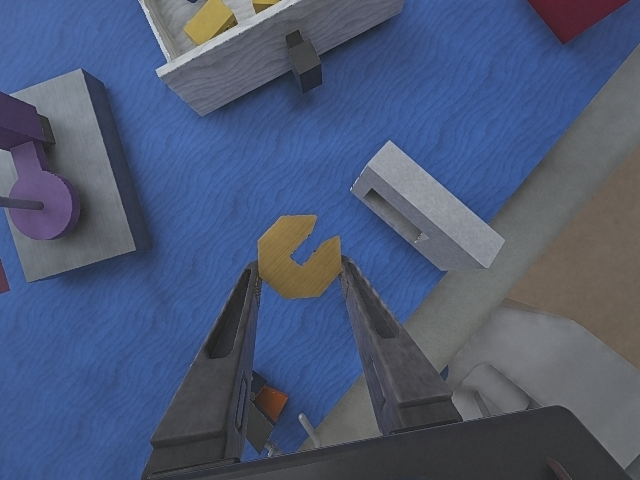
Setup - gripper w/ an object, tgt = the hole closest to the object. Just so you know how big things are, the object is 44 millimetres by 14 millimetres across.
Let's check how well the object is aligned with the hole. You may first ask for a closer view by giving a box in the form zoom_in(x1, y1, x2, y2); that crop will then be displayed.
zoom_in(220, 60, 460, 300)
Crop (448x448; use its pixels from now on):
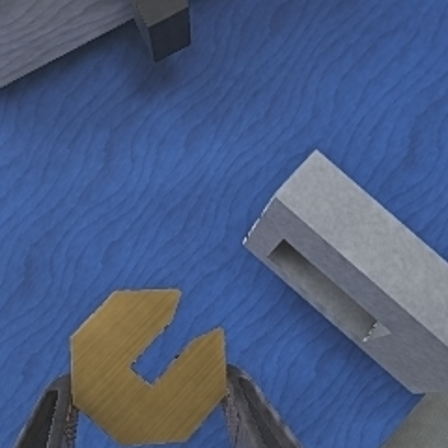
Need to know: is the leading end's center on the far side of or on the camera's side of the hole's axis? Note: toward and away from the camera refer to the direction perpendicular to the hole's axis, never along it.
Camera's side
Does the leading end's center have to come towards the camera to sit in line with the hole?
No
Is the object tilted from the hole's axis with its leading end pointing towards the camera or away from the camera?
Towards
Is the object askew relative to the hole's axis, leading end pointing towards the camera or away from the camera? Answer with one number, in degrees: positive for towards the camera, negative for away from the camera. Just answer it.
+5.2
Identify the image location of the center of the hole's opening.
[325, 292]
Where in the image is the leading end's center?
[197, 312]
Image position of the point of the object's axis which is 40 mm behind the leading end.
[109, 411]
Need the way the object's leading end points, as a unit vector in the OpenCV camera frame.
[0.66, -0.74, 0.14]
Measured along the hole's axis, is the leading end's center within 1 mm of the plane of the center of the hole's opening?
No
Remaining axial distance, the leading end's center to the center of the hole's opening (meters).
0.0352 m
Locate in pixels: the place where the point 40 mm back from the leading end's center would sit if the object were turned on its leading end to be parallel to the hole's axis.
[108, 412]
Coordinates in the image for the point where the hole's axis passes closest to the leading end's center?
[261, 371]
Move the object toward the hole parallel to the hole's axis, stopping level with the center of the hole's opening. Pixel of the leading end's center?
[265, 237]
